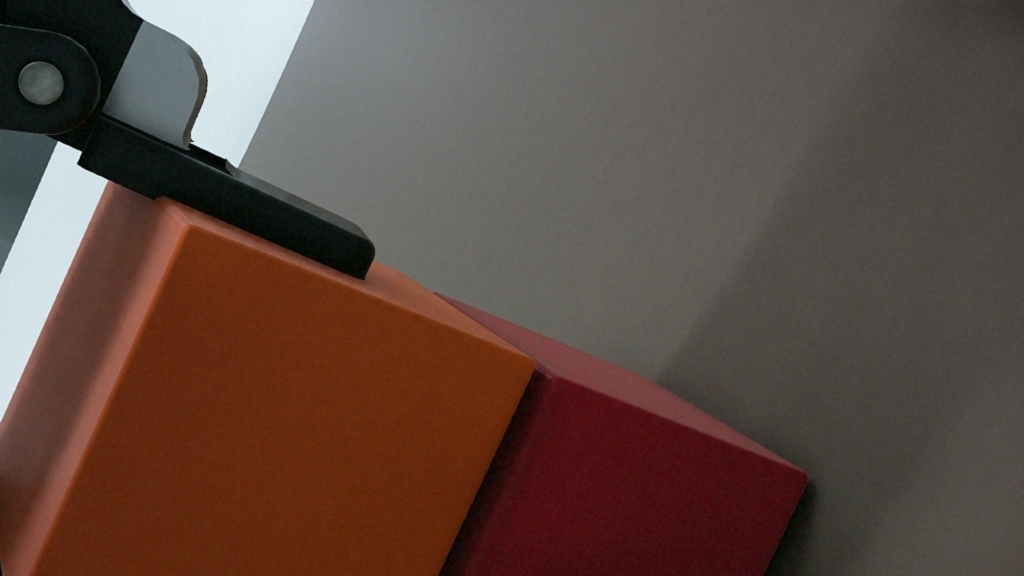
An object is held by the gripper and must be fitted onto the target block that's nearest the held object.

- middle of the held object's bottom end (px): (394, 460)
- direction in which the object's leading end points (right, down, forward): [0.79, 0.34, 0.51]
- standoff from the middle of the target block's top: 3 mm
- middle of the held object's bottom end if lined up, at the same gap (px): (400, 468)
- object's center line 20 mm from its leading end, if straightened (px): (272, 422)
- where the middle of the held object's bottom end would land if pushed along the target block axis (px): (409, 465)
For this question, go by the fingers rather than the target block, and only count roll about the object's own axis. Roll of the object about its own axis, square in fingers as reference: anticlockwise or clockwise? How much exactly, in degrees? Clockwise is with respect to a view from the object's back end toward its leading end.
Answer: 1 deg anticlockwise
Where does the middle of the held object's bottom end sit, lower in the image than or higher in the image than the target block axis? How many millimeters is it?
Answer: 1 mm higher
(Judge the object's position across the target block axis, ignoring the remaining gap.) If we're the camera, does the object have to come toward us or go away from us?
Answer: toward us
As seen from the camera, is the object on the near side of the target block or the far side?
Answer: far
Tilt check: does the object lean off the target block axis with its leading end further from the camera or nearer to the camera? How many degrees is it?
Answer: 3 deg further
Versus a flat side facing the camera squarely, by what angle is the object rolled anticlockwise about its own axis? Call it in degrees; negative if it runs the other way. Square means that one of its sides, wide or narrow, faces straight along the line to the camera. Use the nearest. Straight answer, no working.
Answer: -15
